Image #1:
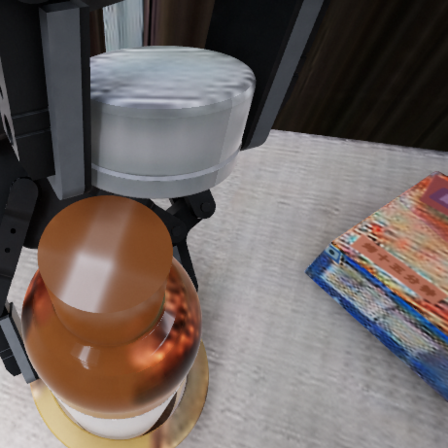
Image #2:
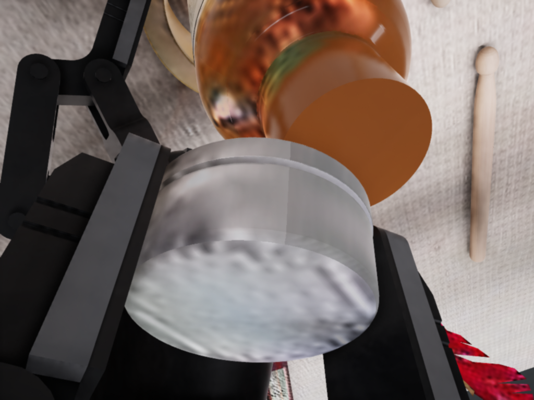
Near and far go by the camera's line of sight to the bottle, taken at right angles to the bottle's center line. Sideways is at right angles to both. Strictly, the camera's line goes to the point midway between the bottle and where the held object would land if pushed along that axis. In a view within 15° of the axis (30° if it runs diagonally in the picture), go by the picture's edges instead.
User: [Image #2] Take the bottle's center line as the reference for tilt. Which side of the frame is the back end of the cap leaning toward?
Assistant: Left
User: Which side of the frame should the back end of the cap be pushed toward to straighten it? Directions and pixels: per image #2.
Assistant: Right
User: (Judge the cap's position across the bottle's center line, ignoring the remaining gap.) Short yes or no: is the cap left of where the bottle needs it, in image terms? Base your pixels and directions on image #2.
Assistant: Yes
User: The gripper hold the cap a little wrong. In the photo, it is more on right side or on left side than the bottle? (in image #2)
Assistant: Left side
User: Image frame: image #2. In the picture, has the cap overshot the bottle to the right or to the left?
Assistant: It has overshot to the left.
